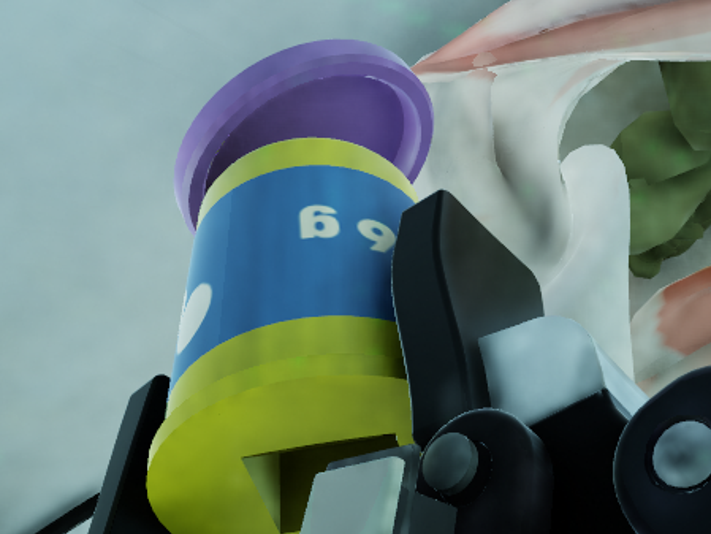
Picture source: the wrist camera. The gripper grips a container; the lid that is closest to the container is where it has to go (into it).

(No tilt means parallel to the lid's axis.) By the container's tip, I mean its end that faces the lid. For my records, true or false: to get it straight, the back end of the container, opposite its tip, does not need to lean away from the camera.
False
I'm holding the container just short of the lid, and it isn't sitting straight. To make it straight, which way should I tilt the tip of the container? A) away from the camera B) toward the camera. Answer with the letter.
B
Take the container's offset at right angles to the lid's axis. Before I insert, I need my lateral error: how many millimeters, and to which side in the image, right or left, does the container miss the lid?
5.2 mm, left
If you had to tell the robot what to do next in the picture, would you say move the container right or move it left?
I'd say move it right.
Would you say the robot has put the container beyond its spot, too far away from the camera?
No
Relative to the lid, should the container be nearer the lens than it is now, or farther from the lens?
Farther
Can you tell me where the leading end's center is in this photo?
(309, 221)
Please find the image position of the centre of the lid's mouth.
(315, 172)
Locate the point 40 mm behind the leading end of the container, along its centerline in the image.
(320, 436)
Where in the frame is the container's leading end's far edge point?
(343, 291)
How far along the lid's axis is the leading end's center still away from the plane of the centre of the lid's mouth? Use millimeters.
13.2 mm
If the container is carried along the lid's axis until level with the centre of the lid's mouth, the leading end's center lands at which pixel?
(281, 169)
